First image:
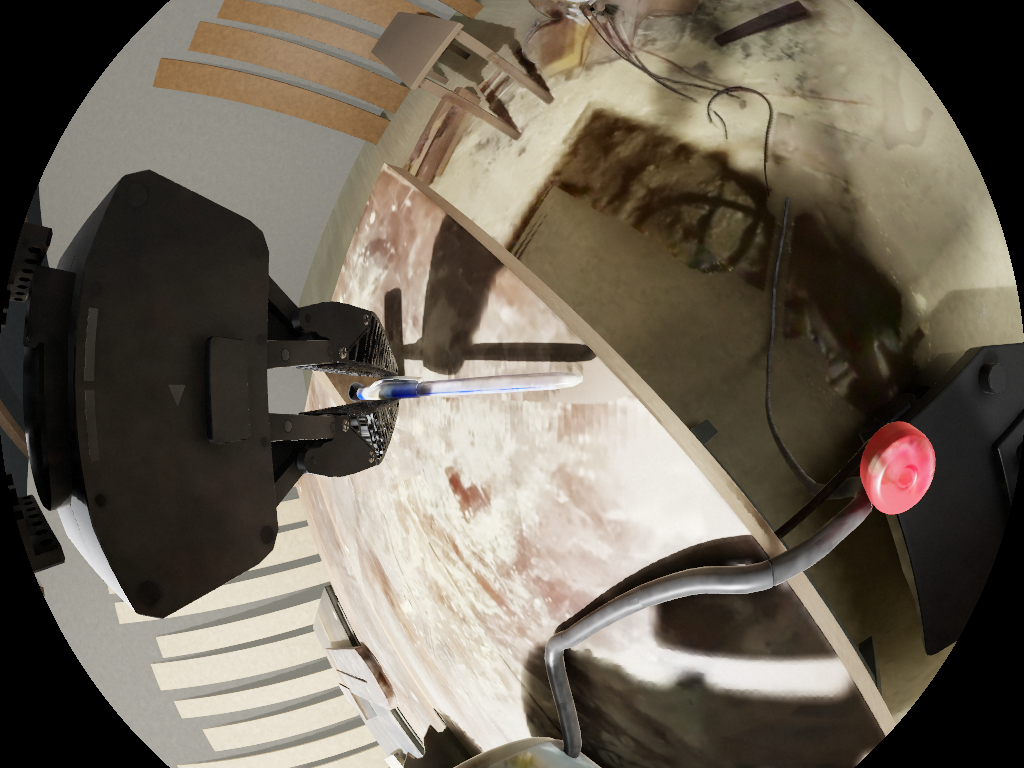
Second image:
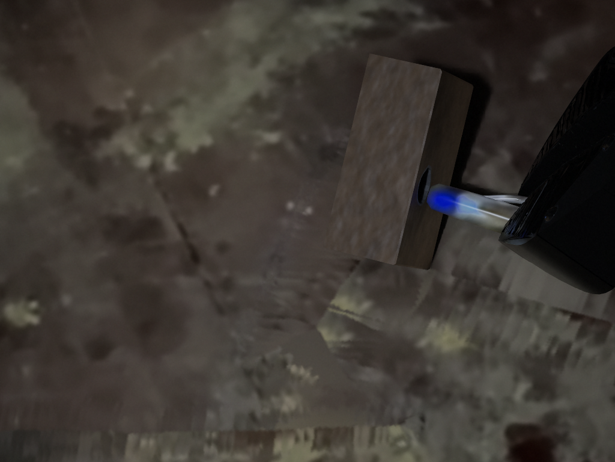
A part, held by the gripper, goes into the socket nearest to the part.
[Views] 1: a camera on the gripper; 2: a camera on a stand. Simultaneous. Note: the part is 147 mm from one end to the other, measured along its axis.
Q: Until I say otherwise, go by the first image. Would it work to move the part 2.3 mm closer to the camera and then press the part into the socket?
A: No. Tilt the part's back end 9 deg closer to the camera, pivoting on its leading end. Then make that move, and slide it straight in.
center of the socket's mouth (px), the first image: (357, 392)
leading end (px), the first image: (361, 392)
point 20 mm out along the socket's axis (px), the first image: (369, 391)
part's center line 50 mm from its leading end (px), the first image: (410, 390)
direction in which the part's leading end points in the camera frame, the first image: [-0.83, 0.05, 0.56]
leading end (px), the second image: (429, 194)
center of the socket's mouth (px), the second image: (424, 187)
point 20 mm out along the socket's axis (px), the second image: (488, 202)
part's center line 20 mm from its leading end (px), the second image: (493, 215)
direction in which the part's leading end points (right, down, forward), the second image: [-0.93, -0.31, 0.18]
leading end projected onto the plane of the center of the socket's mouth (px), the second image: (424, 193)
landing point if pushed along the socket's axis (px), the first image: (360, 392)
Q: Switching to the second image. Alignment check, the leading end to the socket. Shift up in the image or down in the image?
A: up
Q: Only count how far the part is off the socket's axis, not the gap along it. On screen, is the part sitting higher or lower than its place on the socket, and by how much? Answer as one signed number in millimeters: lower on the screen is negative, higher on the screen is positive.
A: -1.7 mm
